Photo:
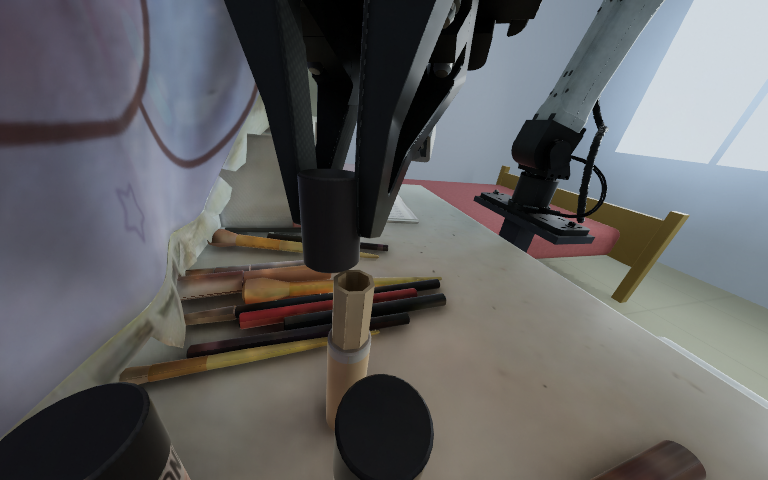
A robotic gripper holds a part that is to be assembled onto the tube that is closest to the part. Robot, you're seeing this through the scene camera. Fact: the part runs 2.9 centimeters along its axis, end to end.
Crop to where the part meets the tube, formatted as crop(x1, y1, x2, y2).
crop(240, 110, 420, 290)
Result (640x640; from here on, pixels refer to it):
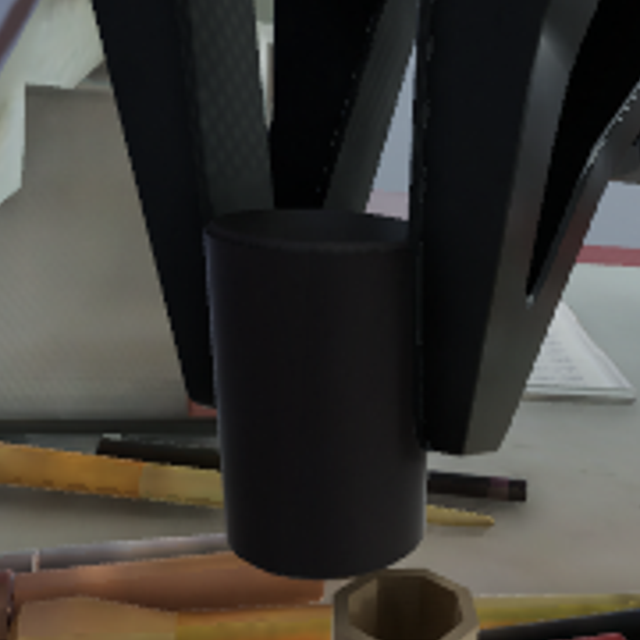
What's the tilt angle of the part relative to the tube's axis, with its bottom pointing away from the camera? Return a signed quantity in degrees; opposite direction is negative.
-3
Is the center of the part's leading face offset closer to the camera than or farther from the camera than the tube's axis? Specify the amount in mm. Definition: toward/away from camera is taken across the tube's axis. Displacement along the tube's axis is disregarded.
farther, 5.2 mm
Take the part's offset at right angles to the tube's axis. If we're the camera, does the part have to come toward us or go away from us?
toward us
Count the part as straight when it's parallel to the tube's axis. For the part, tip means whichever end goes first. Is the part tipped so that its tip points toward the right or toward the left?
Its tip points toward the right.
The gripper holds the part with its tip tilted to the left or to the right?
The tip is tilted to the right.
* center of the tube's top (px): (406, 608)
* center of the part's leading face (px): (327, 533)
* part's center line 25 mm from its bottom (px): (323, 272)
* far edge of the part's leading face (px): (334, 490)
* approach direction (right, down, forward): [-0.12, 0.89, 0.44]
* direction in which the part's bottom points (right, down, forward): [-0.07, 0.91, 0.40]
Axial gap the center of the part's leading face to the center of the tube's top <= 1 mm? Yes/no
no
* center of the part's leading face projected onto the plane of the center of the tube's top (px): (326, 574)
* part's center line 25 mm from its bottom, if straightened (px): (335, 277)
